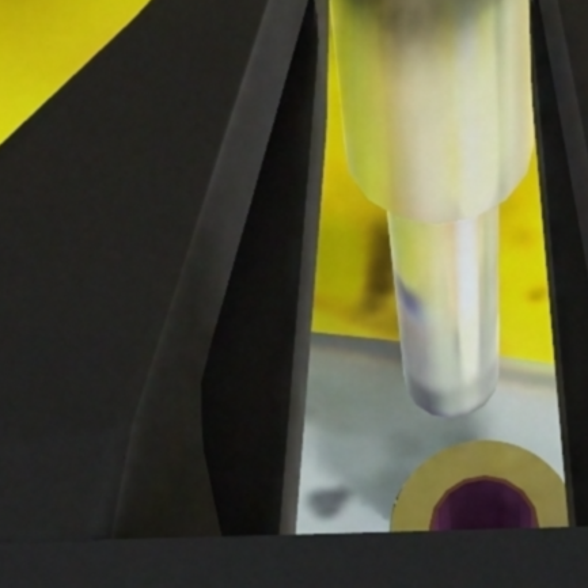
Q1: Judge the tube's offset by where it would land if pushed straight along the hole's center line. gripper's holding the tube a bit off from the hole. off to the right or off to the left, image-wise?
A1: to the left

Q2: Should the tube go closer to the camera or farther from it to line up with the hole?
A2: Closer

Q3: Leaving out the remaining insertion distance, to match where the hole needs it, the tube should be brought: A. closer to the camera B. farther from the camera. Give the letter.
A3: A

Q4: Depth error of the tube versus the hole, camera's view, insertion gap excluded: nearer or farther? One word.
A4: farther
